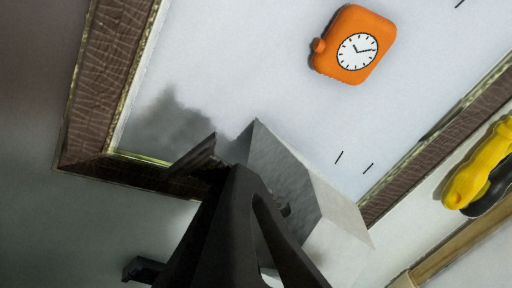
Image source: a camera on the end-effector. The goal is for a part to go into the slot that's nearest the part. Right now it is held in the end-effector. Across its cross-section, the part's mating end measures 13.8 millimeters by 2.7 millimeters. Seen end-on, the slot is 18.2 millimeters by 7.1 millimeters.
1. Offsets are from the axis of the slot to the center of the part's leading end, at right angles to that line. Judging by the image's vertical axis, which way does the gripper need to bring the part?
Down
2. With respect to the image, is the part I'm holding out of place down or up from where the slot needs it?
up
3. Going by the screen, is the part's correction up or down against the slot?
The correction is down on the screen.
